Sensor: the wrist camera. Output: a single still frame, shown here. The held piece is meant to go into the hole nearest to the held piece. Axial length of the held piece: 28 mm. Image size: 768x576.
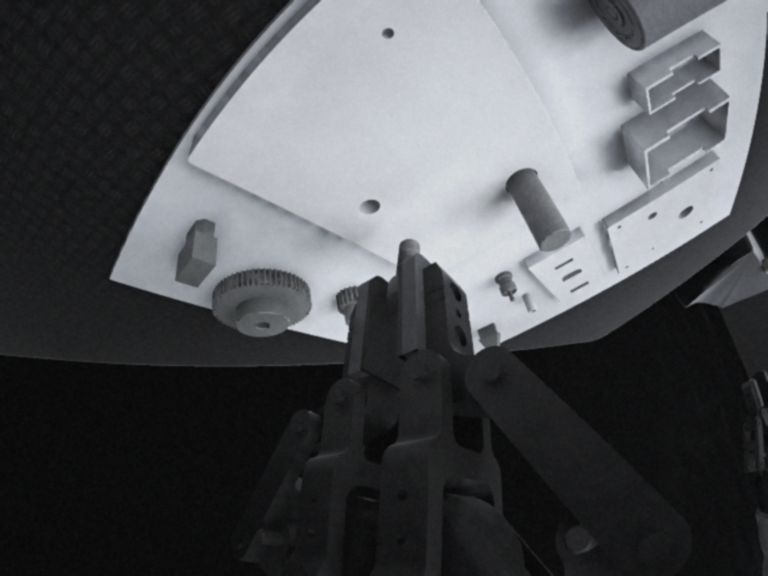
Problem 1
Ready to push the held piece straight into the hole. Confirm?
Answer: No. Tilt the held piece's tail end 16° right and 14° to the far side, pivoting on its leading end. Move the held piece 11 mm left. Then slide it straight in.
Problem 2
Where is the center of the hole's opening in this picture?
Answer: (369, 207)
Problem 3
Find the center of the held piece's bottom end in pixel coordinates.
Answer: (409, 246)
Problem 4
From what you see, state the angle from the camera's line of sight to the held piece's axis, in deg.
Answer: 43°
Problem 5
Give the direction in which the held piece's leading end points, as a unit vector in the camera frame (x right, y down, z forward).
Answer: [0.11, -0.76, 0.64]
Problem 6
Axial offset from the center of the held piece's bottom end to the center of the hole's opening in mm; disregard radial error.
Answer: 25 mm
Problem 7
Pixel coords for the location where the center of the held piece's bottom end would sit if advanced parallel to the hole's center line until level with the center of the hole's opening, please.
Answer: (395, 199)
